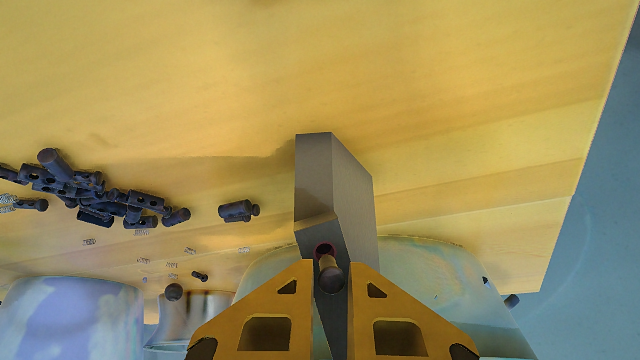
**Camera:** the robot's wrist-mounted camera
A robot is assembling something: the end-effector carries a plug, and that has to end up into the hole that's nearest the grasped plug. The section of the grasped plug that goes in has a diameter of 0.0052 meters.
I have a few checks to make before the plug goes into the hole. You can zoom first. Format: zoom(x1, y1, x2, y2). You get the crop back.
zoom(260, 190, 360, 290)
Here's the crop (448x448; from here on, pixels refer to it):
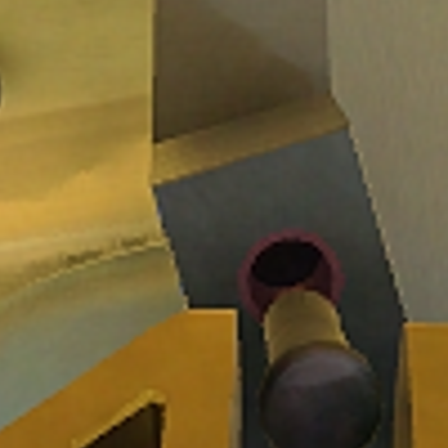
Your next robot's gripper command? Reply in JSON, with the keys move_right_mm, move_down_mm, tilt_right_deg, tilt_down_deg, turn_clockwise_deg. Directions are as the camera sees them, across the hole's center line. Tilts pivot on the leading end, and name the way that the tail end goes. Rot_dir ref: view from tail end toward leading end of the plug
{"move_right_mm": 0.2, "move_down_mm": 0.2, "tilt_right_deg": 0, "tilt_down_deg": -1, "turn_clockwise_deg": 0}
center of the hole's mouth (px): [290, 281]
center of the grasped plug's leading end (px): [300, 325]
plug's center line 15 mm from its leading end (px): [319, 399]
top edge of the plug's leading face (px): [300, 287]
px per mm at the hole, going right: 13.4
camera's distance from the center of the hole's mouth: 13.5 cm
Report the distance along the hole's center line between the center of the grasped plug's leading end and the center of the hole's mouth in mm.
Hard to tell when looking along the axis: about 10 to 24 mm. A look from the side would settle it.
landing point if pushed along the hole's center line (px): [288, 278]
